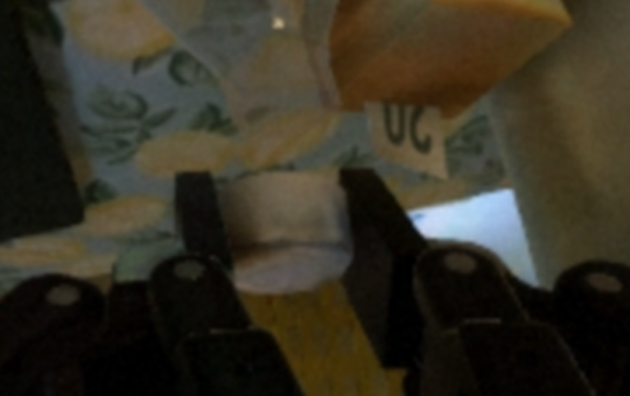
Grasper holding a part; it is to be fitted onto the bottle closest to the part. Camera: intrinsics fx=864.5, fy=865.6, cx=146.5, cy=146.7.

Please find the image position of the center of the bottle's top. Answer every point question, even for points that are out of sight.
(287, 113)
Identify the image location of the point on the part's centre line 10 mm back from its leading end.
(279, 250)
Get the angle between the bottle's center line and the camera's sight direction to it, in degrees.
63°
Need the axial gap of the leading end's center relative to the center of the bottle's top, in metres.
0.0183 m
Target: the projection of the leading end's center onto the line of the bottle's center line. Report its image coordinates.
(311, 194)
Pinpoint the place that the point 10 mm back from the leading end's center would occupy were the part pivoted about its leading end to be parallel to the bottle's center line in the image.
(287, 250)
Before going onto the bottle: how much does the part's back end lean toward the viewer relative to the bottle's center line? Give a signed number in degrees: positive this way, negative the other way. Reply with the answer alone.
+5
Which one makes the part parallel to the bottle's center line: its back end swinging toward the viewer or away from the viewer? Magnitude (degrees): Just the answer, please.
Away, 5°
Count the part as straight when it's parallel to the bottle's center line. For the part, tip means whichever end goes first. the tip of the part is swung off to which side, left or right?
right
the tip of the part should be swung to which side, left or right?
left
